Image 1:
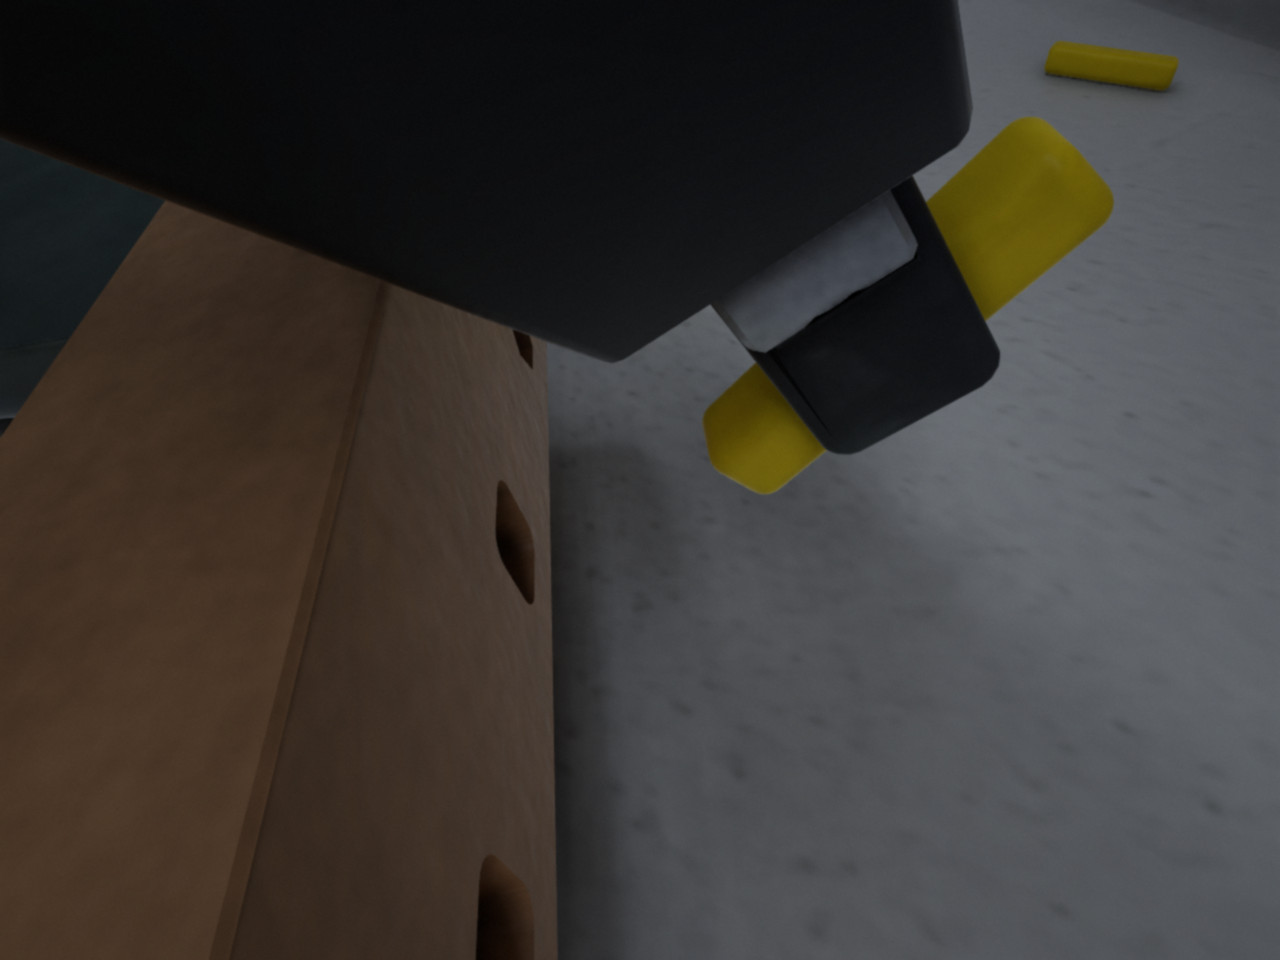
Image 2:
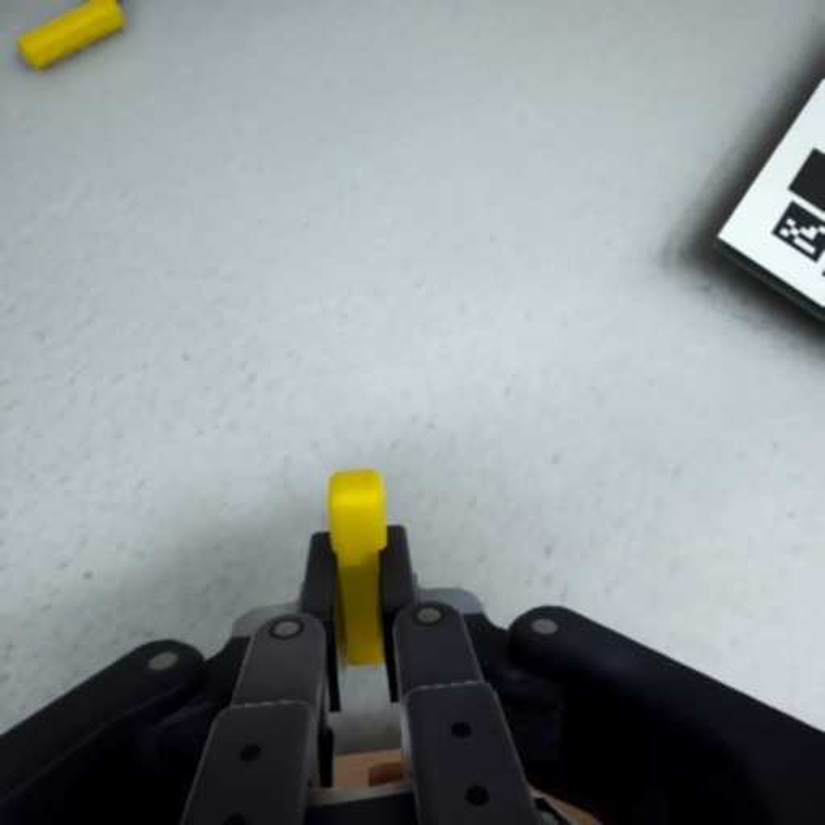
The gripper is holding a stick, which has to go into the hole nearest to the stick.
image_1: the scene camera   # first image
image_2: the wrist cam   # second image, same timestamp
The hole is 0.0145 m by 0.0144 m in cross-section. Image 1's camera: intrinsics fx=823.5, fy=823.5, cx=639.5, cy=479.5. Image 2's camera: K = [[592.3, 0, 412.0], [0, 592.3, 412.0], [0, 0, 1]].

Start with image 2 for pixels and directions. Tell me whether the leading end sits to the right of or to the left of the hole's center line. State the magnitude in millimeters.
left, 5 mm

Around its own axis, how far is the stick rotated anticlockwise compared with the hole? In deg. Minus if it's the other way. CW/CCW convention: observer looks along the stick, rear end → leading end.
0

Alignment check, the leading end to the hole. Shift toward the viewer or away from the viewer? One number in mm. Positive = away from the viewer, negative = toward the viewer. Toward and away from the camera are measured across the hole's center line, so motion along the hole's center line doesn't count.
0

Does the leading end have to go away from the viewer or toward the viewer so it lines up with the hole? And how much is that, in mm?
0 mm

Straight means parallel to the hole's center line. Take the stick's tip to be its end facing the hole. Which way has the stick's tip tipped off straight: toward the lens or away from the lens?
Away from the lens, by 36°.

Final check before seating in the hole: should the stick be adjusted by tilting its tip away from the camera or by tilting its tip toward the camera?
It should be adjusted by tilting its tip 36° toward the camera.
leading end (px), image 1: [729, 460]
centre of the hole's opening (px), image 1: [516, 542]
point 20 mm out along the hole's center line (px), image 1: [658, 507]
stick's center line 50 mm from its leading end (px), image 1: [1054, 174]
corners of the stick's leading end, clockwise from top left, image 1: [692, 415], [750, 449], [766, 506], [704, 472]
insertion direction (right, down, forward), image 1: [-0.96, 0.24, 0.12]
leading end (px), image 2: [367, 650]
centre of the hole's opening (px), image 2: [396, 775]
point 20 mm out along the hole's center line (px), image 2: [390, 691]
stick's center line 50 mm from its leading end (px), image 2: [355, 491]
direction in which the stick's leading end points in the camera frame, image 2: [0.02, 0.88, 0.48]
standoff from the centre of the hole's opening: 31 mm
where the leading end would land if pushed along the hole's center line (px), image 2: [376, 777]
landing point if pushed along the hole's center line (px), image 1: [516, 513]
